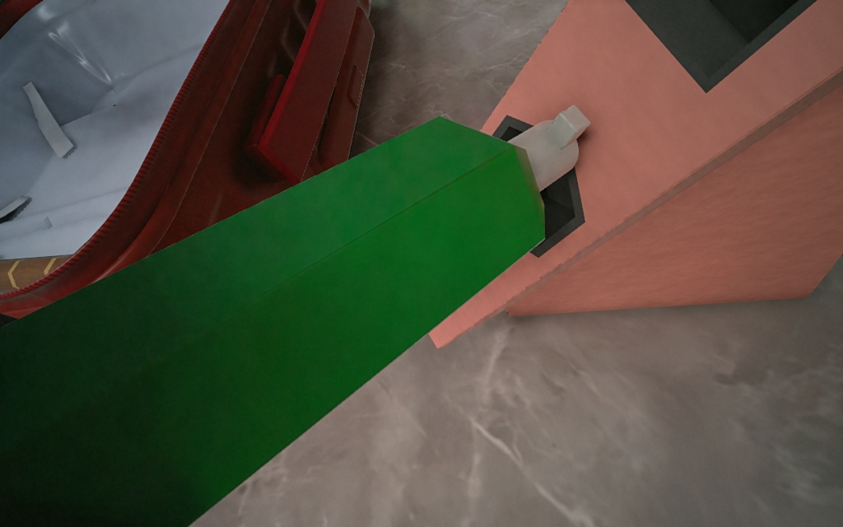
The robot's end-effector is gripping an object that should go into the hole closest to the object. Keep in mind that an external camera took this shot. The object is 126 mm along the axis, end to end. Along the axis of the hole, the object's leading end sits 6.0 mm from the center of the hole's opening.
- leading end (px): (553, 147)
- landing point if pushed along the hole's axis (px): (570, 141)
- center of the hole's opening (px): (523, 189)
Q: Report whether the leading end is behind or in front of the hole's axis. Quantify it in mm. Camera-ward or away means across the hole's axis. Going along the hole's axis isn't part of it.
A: 17.6 mm in front
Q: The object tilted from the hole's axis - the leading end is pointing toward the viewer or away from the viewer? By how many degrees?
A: 1.2° toward
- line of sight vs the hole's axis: 43.1°
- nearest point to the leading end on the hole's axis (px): (507, 195)
